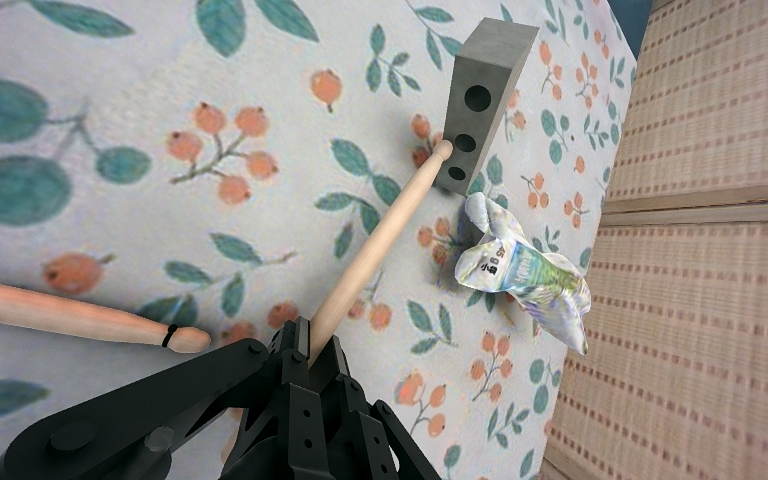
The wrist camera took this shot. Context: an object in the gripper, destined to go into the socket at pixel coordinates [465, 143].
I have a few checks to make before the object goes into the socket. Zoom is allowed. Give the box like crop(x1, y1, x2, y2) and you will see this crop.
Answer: crop(390, 110, 490, 210)
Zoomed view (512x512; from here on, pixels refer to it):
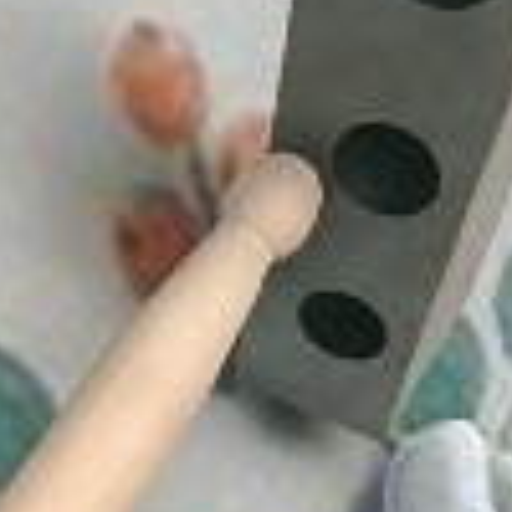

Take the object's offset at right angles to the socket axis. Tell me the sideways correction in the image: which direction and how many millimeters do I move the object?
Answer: Right, 11 mm

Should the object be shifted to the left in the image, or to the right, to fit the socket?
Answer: It should be shifted to the right.

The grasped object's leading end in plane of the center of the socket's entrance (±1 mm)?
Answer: Yes

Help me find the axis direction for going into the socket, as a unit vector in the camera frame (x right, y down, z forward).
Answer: [0.54, -0.80, 0.26]

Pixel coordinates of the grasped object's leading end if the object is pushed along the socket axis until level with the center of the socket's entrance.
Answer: (297, 166)

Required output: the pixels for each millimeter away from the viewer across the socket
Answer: 5.6

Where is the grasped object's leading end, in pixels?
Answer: (296, 168)

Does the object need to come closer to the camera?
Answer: Yes.

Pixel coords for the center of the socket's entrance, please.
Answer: (384, 171)

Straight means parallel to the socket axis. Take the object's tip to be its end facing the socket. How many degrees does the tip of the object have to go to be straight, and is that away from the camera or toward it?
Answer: 2°, away from the camera

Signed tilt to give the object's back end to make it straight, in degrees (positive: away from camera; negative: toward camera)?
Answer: -2°

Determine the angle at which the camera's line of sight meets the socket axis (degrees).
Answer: 46°
